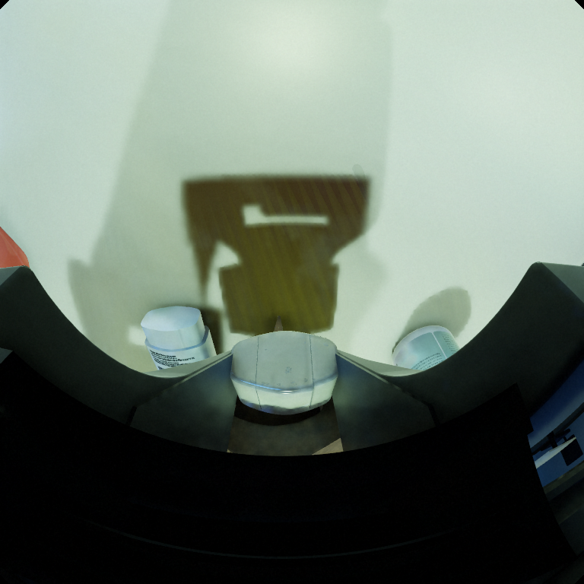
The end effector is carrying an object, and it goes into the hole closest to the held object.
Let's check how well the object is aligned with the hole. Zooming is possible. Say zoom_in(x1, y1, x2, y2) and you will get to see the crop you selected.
zoom_in(180, 290, 390, 500)
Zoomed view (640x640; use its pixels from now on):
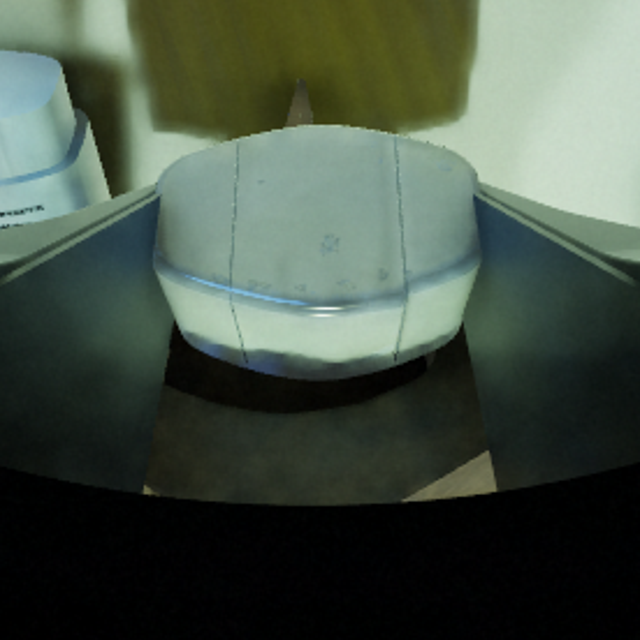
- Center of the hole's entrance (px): (288, 328)
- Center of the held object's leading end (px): (319, 291)
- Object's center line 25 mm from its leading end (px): (315, 215)
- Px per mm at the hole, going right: 6.2
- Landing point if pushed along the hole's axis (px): (320, 309)
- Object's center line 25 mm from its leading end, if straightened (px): (312, 183)

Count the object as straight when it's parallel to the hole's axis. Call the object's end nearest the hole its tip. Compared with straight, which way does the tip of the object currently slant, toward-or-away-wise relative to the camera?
Away from the camera

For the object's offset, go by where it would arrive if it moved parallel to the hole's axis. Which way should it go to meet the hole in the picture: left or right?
Left

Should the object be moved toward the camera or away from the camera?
toward the camera

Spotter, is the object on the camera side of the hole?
No
